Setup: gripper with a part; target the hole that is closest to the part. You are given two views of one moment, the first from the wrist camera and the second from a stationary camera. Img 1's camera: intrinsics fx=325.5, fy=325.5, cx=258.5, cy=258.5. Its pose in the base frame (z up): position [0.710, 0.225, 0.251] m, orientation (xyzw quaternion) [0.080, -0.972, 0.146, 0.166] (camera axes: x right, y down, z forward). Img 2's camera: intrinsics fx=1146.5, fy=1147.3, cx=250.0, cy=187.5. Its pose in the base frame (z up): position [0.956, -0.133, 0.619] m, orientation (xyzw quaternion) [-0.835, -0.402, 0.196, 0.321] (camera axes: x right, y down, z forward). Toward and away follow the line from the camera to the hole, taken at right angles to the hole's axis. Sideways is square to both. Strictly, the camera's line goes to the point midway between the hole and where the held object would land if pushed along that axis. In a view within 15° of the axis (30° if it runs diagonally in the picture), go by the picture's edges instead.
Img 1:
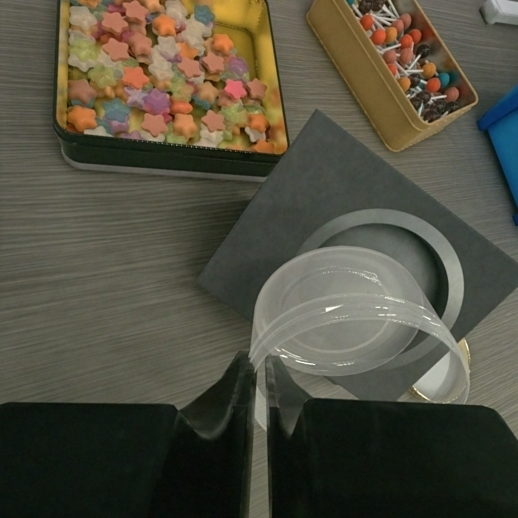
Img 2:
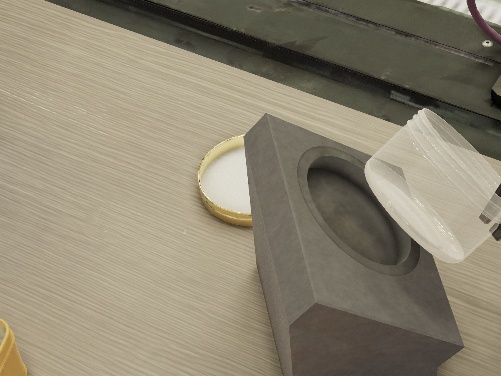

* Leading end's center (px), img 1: [334, 310]
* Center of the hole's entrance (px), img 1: [371, 295]
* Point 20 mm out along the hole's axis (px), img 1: [379, 309]
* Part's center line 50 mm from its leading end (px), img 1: [352, 395]
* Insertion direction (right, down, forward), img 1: [0.12, -0.25, 0.96]
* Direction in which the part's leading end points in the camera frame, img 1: [0.06, -0.51, 0.86]
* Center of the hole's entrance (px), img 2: [360, 209]
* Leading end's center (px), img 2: [407, 216]
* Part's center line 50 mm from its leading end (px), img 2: [469, 160]
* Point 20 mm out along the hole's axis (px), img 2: [381, 189]
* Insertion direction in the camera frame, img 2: [-0.59, 0.60, 0.54]
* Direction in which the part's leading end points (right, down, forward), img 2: [-0.68, 0.67, 0.28]
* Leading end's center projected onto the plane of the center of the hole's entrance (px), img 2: [383, 237]
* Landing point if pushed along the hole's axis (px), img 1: [330, 295]
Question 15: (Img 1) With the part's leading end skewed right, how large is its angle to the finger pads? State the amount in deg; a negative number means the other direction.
+2
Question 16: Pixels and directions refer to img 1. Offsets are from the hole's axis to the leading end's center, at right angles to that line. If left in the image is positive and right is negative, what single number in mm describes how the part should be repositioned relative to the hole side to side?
-21 mm
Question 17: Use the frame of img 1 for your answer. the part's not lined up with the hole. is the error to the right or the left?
to the left
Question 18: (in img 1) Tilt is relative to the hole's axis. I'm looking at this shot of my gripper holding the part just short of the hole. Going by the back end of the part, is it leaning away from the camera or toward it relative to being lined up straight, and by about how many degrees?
Away from the camera, 16°
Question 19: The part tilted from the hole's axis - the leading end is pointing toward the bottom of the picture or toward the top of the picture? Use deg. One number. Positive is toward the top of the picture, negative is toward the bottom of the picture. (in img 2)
-1
